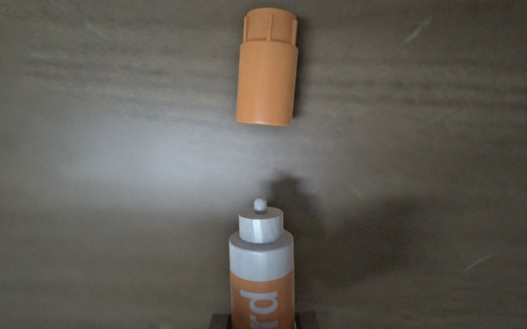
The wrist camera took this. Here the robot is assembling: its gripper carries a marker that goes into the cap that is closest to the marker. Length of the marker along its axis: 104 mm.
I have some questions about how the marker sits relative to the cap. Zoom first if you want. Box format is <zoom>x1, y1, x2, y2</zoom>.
<zoom>100, 19, 410, 329</zoom>
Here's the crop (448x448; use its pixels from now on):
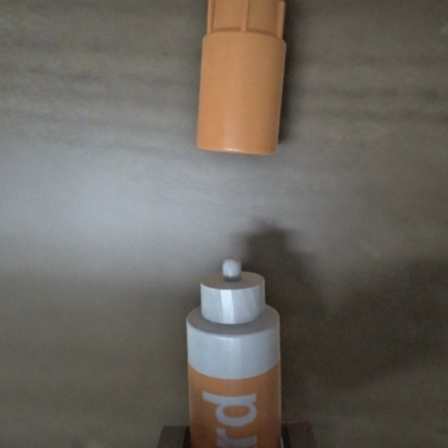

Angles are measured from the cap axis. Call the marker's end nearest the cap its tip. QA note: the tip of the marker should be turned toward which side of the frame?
Right

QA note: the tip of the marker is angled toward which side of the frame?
Left

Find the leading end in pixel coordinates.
x=231, y=256

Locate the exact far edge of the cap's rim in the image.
x=236, y=148

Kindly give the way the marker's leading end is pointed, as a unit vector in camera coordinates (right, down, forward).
[-0.02, -0.99, -0.10]

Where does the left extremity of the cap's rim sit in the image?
x=202, y=147

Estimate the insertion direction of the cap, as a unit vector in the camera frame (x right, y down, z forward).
[0.07, -0.97, -0.23]

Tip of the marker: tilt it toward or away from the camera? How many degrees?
Toward, 8°

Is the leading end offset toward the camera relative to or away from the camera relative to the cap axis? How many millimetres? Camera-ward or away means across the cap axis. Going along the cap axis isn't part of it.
Unclear from this view: probably between 13.0 mm toward and 0.0 mm. A closer look or another angle would help.

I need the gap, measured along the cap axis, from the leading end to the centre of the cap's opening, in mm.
20.0 mm

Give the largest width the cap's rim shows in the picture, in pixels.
68 px

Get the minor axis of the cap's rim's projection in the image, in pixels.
5 px

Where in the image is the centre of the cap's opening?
x=236, y=150

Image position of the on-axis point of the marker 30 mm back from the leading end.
x=235, y=401

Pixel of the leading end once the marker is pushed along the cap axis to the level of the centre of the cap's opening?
x=239, y=153
